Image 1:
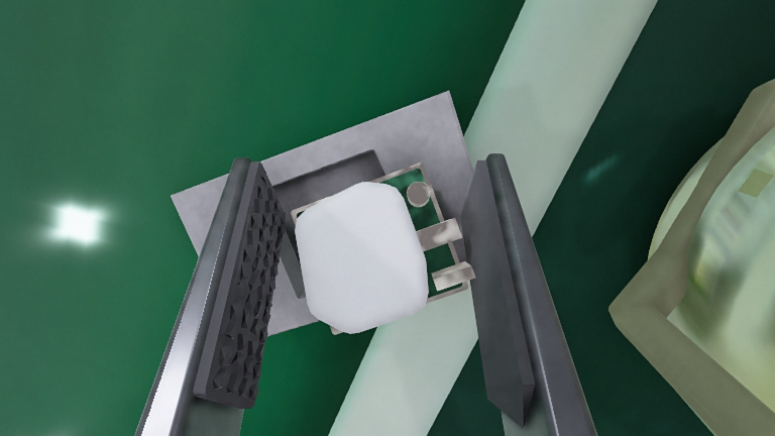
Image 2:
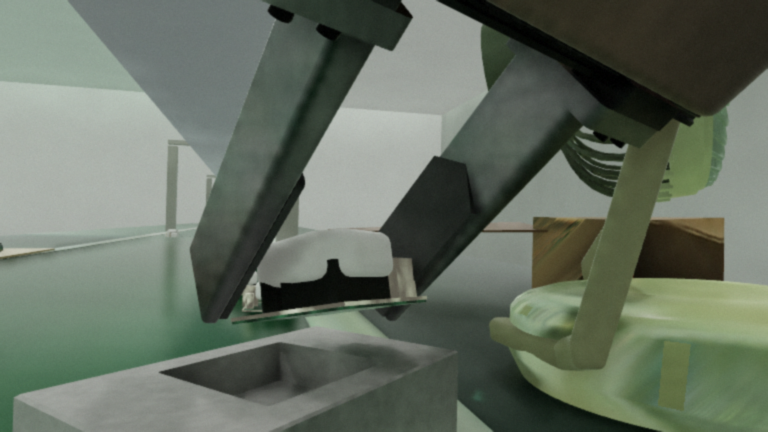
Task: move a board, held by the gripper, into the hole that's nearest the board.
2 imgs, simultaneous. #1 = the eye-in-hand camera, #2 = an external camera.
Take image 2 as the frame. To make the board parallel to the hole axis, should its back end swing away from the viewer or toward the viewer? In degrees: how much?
11° toward

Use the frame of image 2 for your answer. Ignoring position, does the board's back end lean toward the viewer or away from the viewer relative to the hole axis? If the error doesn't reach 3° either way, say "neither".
away

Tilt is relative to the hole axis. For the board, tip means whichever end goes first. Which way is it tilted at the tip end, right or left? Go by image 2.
right

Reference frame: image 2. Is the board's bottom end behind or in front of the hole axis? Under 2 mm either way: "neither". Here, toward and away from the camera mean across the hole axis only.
behind

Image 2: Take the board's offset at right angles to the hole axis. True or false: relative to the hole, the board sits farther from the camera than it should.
True

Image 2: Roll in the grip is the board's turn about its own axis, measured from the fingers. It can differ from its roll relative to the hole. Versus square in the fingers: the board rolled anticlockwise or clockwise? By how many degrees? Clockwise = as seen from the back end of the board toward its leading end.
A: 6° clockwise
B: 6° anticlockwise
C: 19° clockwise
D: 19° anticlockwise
D

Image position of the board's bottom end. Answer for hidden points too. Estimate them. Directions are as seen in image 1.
(380, 247)

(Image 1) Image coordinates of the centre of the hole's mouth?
(336, 227)

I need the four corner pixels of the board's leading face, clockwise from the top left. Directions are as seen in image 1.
(292, 211), (427, 160), (473, 285), (334, 333)

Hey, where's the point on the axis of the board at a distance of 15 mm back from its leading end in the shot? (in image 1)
(374, 251)

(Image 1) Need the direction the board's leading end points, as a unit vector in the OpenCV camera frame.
[0.08, 0.02, 1.00]

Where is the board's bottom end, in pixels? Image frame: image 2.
(335, 312)

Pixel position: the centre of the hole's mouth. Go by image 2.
(277, 366)

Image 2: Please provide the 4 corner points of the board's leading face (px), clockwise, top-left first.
(229, 324), (343, 309), (431, 301), (330, 314)

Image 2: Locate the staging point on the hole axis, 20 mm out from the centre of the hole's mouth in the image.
(279, 291)

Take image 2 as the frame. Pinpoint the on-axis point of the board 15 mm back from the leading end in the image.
(330, 259)

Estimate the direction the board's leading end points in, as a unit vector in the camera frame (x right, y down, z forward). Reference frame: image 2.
[0.12, 0.98, -0.19]

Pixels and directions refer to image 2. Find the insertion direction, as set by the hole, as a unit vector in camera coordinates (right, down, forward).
[-0.02, 1.00, -0.01]

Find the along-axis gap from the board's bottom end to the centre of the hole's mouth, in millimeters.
13

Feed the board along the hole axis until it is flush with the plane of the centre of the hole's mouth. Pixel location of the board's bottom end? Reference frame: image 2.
(334, 360)

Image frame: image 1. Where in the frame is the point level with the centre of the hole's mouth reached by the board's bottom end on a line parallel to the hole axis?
(384, 236)

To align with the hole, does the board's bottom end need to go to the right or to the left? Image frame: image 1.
left

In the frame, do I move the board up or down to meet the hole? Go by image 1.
up

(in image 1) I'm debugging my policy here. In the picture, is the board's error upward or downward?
Downward
